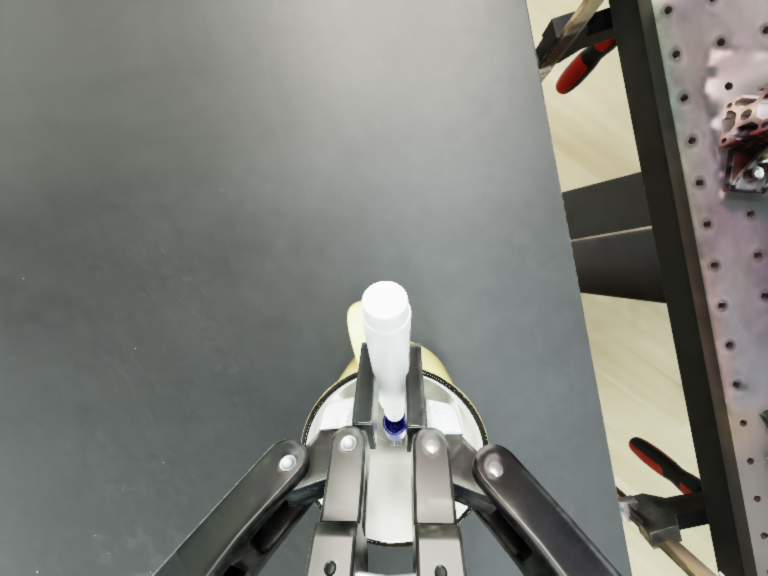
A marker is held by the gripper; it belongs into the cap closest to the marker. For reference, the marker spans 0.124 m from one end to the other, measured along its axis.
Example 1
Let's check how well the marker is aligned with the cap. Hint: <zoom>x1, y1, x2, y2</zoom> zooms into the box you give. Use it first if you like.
<zoom>350, 370, 450, 470</zoom>
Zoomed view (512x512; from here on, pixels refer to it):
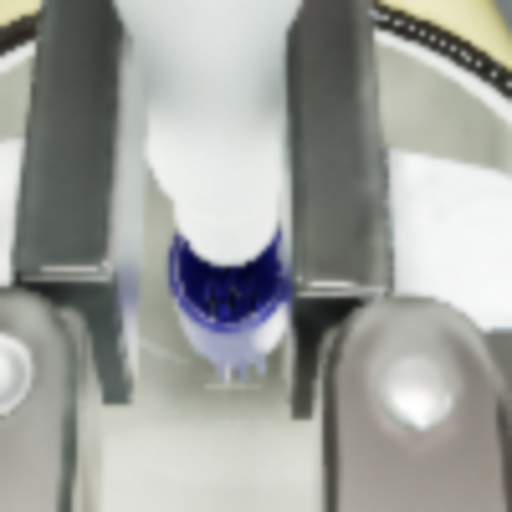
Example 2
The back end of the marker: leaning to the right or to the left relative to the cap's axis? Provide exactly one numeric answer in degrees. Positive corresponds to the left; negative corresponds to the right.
-0.3
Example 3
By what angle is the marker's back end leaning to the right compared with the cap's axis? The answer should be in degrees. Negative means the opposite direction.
0.3
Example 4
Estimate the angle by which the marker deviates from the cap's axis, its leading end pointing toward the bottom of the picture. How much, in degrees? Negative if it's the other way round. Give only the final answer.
-0.8
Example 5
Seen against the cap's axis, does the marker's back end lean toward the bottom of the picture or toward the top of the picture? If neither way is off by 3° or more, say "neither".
neither
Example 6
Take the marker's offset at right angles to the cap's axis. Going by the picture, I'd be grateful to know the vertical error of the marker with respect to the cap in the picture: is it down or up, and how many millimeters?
Up, 2 mm
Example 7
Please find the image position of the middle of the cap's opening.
(229, 265)
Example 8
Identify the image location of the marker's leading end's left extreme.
(177, 211)
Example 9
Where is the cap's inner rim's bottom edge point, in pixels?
(230, 323)
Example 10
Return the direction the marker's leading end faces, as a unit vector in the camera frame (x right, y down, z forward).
[0.05, 0.58, 0.81]
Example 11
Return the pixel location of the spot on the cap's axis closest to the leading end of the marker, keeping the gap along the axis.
(225, 228)
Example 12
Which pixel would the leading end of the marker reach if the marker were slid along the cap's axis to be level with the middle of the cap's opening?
(231, 249)
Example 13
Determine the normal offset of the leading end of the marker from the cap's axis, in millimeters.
2 mm
